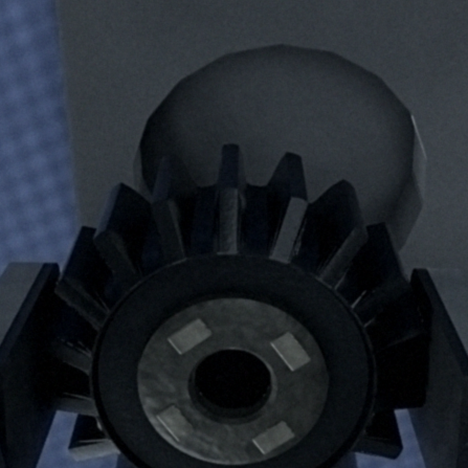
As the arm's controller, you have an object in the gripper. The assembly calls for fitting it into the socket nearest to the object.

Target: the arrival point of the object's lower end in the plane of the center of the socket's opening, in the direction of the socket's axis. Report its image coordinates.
(235, 193)

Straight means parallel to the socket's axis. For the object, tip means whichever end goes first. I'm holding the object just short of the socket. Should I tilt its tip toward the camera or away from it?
Toward the camera.

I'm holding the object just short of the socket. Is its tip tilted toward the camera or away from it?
Away from the camera.

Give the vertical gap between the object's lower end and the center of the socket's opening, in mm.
37 mm

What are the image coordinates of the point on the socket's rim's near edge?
(275, 44)

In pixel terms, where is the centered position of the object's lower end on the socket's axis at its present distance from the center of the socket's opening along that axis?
(288, 296)

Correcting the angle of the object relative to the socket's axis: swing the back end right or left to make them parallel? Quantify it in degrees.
0 degrees

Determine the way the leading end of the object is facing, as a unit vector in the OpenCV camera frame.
[0.03, -0.34, 0.94]

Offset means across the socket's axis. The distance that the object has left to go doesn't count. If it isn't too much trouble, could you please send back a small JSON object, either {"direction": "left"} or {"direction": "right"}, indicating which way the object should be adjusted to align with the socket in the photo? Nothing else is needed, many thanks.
{"direction": "right"}

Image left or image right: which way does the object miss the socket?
Image left

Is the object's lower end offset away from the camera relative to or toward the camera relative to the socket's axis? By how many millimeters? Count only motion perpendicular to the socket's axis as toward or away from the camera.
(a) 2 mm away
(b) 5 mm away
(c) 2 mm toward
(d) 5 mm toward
a

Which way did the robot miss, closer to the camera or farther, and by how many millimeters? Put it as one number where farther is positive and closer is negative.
+2 mm

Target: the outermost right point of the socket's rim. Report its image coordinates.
(427, 179)

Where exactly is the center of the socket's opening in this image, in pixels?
(279, 184)

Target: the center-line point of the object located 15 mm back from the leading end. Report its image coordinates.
(233, 357)
